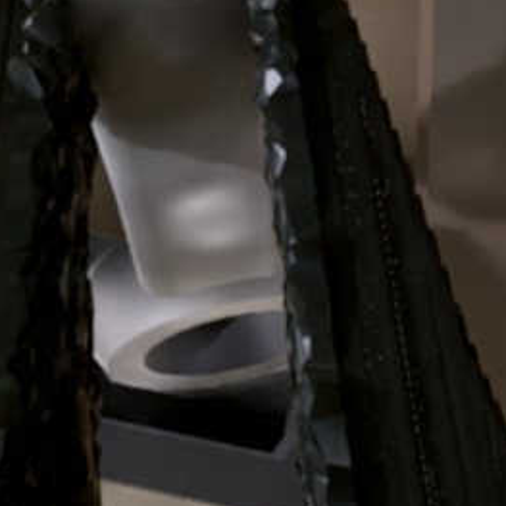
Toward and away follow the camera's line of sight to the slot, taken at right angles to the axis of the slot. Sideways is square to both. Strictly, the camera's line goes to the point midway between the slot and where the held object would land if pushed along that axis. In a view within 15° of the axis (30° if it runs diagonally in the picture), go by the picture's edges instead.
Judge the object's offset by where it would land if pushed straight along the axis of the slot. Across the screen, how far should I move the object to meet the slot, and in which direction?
8 mm to the left
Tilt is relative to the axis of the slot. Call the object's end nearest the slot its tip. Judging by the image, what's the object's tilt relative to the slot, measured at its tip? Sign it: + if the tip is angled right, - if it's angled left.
-3°
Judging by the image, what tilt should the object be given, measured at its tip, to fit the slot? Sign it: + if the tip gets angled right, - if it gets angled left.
3°
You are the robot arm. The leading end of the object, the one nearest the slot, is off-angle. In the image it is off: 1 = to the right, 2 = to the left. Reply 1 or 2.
2
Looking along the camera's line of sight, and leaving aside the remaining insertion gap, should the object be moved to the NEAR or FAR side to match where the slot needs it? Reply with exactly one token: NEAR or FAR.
FAR
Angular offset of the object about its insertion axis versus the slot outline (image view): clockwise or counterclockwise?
counterclockwise
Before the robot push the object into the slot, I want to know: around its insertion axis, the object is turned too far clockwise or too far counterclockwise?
Too far counterclockwise
